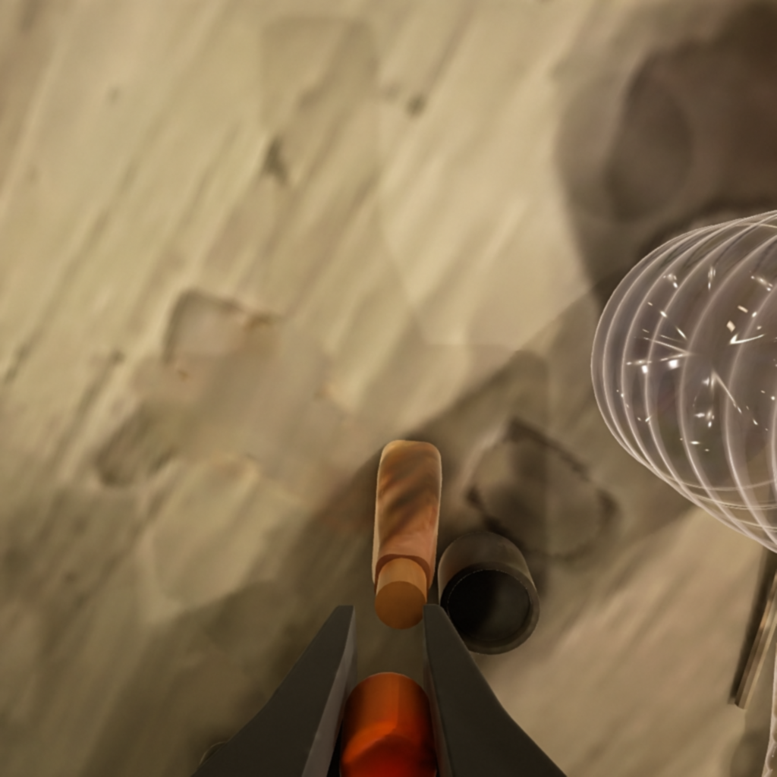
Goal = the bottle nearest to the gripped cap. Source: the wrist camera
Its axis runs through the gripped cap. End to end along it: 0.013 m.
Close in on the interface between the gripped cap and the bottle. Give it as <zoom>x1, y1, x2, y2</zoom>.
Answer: <zoom>240, 497, 520, 777</zoom>
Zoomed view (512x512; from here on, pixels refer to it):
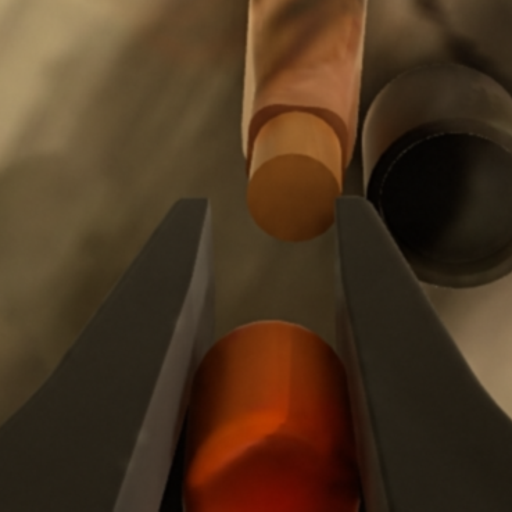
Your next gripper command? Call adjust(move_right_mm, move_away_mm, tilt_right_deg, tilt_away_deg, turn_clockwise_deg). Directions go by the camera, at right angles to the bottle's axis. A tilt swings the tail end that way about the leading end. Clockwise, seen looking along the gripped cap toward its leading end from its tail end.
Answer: adjust(0.6, -4.2, -3, 7, 0)
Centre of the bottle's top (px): (293, 198)
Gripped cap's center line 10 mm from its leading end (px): (271, 475)
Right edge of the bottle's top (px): (341, 202)
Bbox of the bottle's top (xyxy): [246, 153, 341, 241]
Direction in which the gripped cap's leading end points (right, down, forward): [0.00, -0.04, 1.00]
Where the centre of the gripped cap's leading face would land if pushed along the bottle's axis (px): (284, 237)
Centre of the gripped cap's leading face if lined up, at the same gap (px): (282, 344)
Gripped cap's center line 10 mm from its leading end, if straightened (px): (262, 491)
